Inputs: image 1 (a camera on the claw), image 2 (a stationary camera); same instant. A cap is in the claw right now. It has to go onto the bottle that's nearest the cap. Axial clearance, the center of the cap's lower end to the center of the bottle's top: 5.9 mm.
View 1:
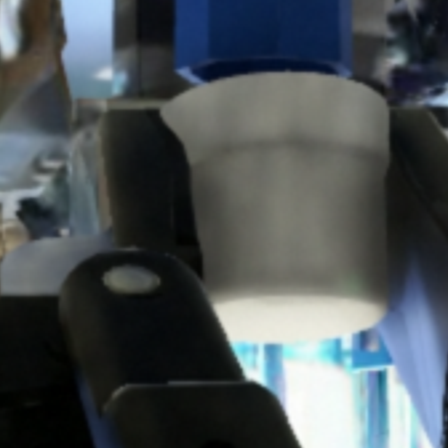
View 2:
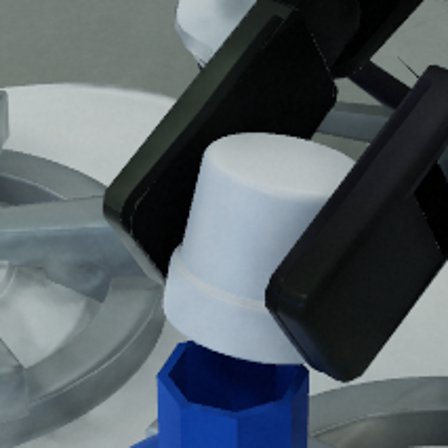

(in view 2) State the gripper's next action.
Tilt the cap's rear end 10 degrees left and 9 degrees closer to the camera, pivoting on its leading end. Move the cap 3.1 mm left and 3.6 mm closer to the camera. Then push it straight on.
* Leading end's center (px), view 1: [270, 117]
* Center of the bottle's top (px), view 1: [263, 73]
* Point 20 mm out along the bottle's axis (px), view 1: [264, 248]
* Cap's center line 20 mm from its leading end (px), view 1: [282, 293]
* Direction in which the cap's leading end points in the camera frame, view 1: [0.01, -0.91, 0.40]
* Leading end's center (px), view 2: [257, 321]
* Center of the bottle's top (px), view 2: [233, 372]
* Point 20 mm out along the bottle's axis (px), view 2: [233, 245]
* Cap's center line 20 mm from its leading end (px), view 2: [283, 182]
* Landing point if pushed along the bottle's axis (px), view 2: [256, 357]
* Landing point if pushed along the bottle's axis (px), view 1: [270, 65]

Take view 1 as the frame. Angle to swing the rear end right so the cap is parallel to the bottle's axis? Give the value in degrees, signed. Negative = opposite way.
-3

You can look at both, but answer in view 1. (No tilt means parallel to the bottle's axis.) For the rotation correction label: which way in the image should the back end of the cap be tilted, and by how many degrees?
Left, 3°
